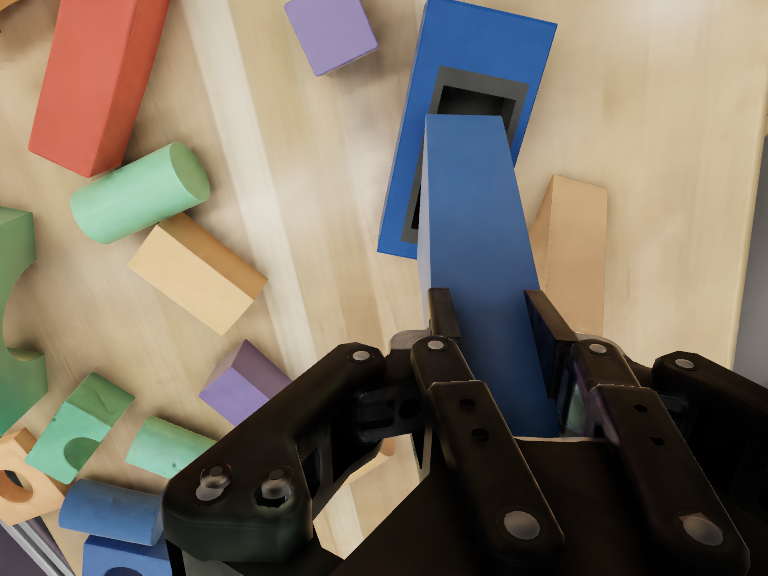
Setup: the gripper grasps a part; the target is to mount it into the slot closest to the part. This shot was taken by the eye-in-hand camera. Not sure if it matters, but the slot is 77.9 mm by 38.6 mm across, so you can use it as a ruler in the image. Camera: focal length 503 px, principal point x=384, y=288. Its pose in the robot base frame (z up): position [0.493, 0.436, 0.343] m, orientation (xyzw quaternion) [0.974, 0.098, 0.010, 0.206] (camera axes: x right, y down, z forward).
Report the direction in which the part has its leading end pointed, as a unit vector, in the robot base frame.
[0.00, -0.02, -1.00]
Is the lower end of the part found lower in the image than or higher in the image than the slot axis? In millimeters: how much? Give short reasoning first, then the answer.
Leading end at x=456, y=193, slot at x=460, y=167
Gap along the axis ≈ 24.5 mm
Pushed straight in, it lands at x=451, y=182
Its miss has a component of 15.4 px toward the bottom of the picture
Scale that way ≈ 1.84 px/mm
Offset = 15.4 / 1.84 = 8.4 mm
=> 8.4 mm lower
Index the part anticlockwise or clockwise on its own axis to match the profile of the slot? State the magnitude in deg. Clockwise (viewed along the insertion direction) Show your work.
Across its leading end, its midline runs from x=420, y=191 to x=492, y=194
Matched to the slot, that would run from x=421, y=186 to x=491, y=200
So it's rolled about 9° anticlockwise
=> 9° clockwise
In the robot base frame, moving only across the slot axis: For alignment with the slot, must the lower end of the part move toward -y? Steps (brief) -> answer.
Move to the right ≈ 4.5 mm, along [0.98, 0.20, 0.00]
Move toward the bottom of the picture ≈ -8.3 mm, along [0.20, -0.98, 0.00]
y: 4.5 × 0.2 + -8.3 × -0.98 = 9.0 mm
=> no
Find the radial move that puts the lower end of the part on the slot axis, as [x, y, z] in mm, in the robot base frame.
[2.8, 9.1, 0.0]
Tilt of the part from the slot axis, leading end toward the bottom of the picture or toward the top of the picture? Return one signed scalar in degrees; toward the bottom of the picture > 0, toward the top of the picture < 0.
+1
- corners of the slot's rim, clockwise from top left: x=443, y=84, x=516, y=100, x=475, y=241, x=410, y=228
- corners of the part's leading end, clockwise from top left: x=425, y=113, x=501, y=115, x=484, y=264, x=416, y=262
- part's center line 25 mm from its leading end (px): x=462, y=204
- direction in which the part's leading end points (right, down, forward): [0.02, -0.38, 0.92]
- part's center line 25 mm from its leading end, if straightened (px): x=462, y=205
